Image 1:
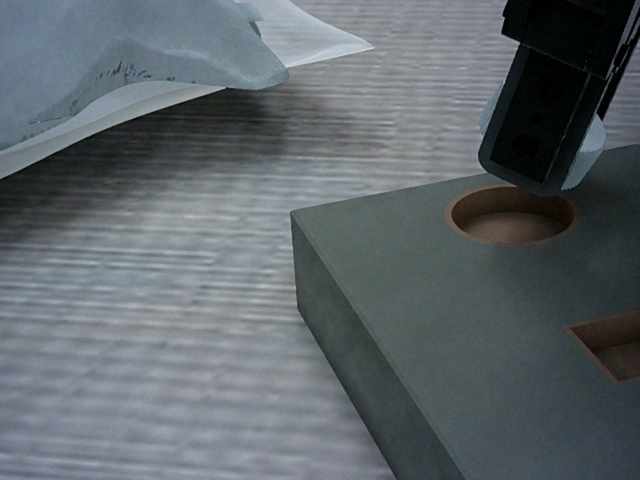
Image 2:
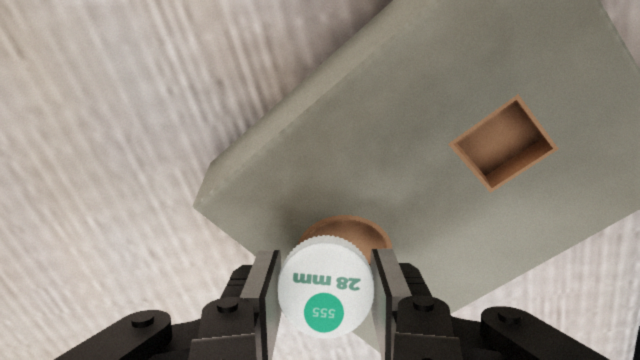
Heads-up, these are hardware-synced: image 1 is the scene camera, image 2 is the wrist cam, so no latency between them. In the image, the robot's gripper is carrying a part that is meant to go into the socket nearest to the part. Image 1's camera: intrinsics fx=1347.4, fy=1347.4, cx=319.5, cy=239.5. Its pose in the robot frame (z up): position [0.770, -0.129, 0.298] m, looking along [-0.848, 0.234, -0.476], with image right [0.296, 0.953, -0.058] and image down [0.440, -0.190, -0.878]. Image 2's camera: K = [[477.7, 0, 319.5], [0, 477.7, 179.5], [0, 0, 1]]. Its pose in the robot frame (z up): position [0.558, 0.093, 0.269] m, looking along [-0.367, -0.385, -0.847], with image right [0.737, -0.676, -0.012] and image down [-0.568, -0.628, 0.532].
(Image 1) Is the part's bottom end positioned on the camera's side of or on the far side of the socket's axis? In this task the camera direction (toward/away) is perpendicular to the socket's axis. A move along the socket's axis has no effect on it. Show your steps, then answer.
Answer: Image 1: leading end at (530, 146), socket at (512, 213)
Image 2: leading end at (326, 280), socket at (344, 254)
Let g be the gap along the axis, d the offset away from image 1's camera, and s the offset to the right in image 1
s ≈ 4.4 mm
In image 1 it looks 17.2 mm out along the axis: 0.89 g + 0.46 d = 17.2
In image 2 it looks -6.6 mm across the axis (right is positive): -0.97 d - 0.24 s = -6.6
Solving: g = 16.4 mm, d = 5.7 mm
Answer: Far side
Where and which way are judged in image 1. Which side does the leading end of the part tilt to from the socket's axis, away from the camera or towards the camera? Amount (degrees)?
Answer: Away, 10°
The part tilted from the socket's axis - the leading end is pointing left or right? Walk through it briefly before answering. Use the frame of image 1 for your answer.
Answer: Leading end at (530, 146)
10 mm back along its center line: (551, 118)
If it were straight, that would be at (531, 110)
The difference has a component of 20.4 px right
At about 4.0 px/mm, that's 20.4 / 4.0 = 5.1 mm
Its rear end leans asin(5.1 / 10) = 31° that way, so its leading end points left
Answer: Left
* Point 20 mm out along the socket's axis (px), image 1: (513, 143)
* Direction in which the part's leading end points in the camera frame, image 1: [-0.44, 0.66, 0.61]
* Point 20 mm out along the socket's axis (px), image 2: (346, 294)
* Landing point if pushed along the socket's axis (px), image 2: (326, 248)
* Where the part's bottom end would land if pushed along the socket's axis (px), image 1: (529, 203)
